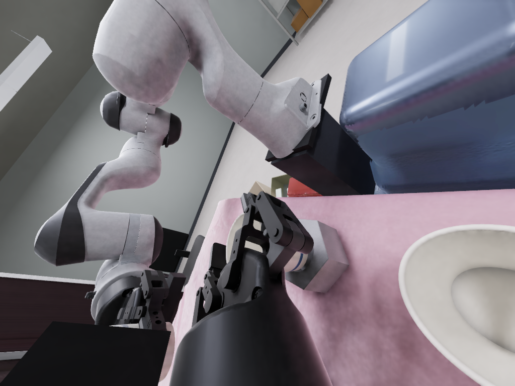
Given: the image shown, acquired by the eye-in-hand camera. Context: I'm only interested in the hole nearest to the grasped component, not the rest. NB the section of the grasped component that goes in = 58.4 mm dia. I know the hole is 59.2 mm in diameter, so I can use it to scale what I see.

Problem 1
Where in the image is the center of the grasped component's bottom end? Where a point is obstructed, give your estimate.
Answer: (292, 250)
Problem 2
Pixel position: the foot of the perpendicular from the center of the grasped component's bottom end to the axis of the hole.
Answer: (292, 247)
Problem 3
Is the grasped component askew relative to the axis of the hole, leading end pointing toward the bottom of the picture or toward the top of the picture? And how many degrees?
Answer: up, 6 degrees
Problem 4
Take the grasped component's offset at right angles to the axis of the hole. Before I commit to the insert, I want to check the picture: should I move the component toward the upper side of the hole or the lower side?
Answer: Move it toward the upper side in the picture.
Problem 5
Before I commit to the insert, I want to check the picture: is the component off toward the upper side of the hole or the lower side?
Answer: It's off toward the lower side in the picture.
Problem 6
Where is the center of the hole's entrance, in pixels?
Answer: (296, 248)
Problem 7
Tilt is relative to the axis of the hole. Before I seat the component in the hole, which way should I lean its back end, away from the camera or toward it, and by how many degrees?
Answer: Away from the camera, by 5 degrees.
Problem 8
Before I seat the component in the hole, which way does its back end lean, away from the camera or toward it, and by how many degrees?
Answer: Toward the camera, by 5 degrees.
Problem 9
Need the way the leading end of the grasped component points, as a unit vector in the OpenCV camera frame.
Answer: [0.78, 0.29, 0.56]
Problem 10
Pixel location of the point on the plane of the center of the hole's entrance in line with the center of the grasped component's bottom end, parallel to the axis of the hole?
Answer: (295, 251)
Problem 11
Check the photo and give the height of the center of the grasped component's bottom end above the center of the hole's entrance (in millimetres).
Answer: 6.7 mm
